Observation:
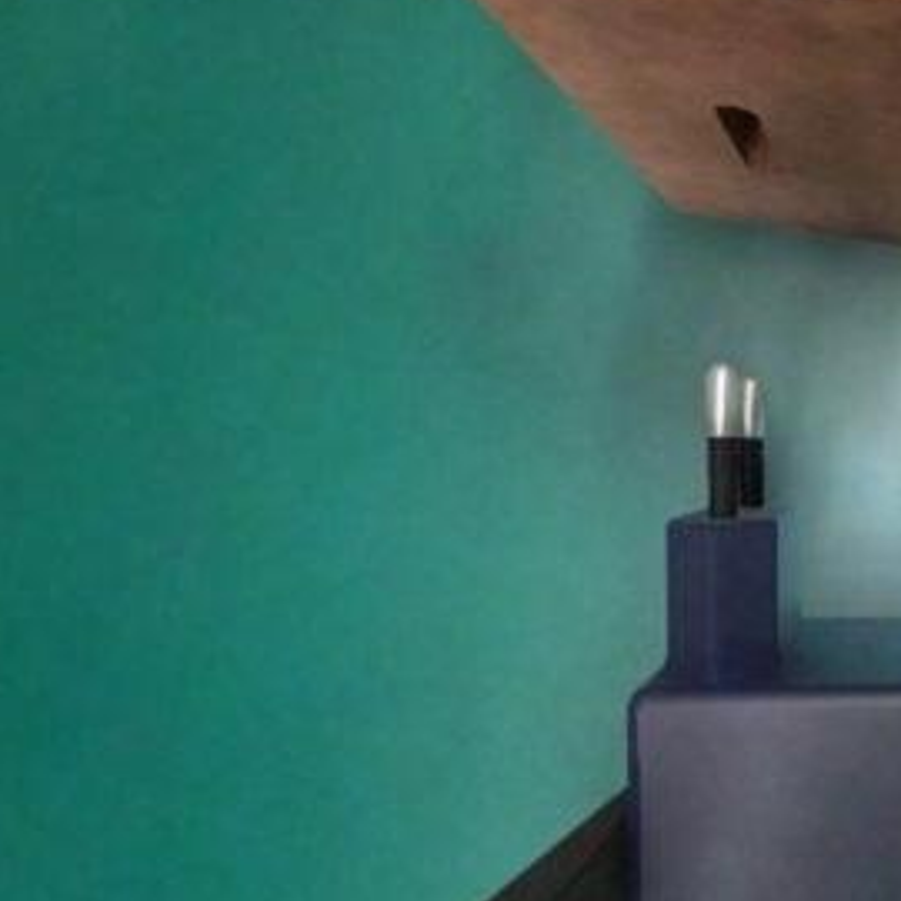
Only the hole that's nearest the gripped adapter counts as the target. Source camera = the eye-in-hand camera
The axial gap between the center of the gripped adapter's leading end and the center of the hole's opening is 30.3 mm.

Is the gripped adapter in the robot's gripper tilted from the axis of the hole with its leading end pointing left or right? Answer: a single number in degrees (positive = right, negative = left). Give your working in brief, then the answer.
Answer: Leading end at (737, 369)
50 mm back along its center line: (741, 741)
If it were straight, that would be at (683, 740)
The difference has a component of 57.6 px right
At about 7.61 px/mm, that's 57.6 / 7.61 = 7.6 mm
Its rear end leans asin(7.6 / 50) = 9° that way, so its leading end points left
=> -9

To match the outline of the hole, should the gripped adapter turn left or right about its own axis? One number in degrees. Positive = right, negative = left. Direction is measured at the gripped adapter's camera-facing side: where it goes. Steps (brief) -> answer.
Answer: Across its leading end, its midline runs from (723, 369) to (751, 369)
Matched to the hole, that would run from (723, 369) to (750, 369)
So it's rolled about 0°
=> 0

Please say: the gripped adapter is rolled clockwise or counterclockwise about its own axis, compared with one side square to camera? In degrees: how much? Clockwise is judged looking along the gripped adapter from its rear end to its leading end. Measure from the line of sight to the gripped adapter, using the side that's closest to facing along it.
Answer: counterclockwise, 11°

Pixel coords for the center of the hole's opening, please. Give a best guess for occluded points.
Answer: (751, 143)

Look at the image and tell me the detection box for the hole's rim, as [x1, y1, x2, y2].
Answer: [714, 105, 782, 173]
